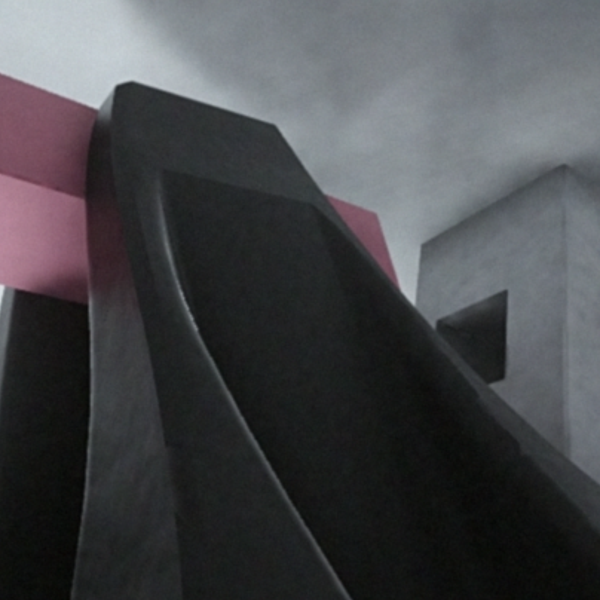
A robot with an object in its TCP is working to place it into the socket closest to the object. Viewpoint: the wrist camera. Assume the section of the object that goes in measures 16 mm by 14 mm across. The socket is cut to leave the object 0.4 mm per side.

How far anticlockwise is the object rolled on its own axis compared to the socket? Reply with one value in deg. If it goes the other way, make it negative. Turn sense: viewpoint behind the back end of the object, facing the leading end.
17.6
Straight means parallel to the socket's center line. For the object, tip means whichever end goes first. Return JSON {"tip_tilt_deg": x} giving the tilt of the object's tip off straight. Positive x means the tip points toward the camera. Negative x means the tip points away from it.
{"tip_tilt_deg": -9.9}
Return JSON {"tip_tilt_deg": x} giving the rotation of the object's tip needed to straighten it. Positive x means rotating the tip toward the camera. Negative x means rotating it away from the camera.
{"tip_tilt_deg": 9.9}
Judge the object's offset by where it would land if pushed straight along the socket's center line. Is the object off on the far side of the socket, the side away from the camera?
No
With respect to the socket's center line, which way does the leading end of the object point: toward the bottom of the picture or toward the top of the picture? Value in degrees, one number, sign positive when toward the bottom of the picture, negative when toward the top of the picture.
-6.4
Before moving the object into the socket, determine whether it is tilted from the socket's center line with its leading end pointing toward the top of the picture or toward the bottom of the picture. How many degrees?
up, 6.4°
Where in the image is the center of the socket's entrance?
(467,347)
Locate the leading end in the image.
(353,286)
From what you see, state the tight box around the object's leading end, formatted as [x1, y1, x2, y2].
[309, 212, 404, 361]
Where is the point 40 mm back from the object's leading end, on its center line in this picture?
(68,201)
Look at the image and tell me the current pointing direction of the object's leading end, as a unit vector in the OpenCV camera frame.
[0.80, 0.27, 0.54]
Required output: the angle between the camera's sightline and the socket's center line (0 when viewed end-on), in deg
53.8°
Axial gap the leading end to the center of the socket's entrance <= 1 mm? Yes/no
no
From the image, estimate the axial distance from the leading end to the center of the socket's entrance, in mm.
25.8 mm
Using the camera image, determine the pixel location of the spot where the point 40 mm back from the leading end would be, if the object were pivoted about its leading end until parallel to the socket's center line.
(73,158)
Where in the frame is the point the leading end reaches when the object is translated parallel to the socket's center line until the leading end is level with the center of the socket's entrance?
(494,352)
